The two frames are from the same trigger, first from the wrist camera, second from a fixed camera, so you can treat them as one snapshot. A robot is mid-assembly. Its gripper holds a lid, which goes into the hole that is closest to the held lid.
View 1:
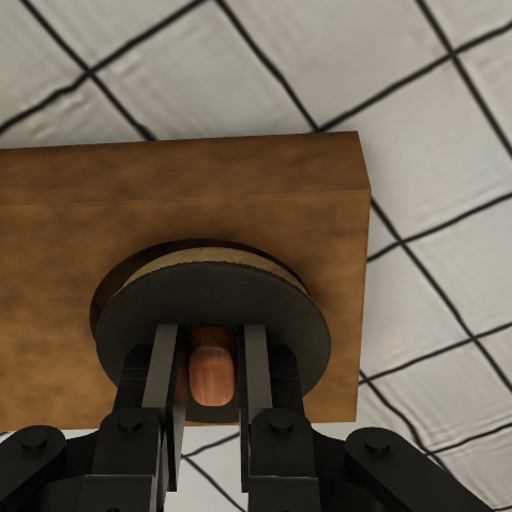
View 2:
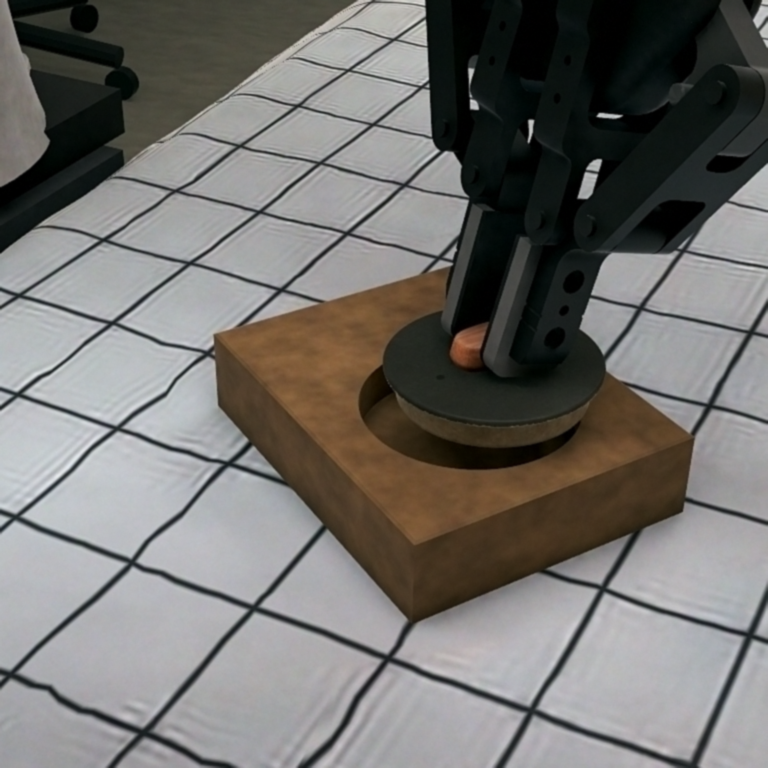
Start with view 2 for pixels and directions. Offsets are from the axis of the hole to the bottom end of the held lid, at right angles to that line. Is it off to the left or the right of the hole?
right
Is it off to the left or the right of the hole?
right
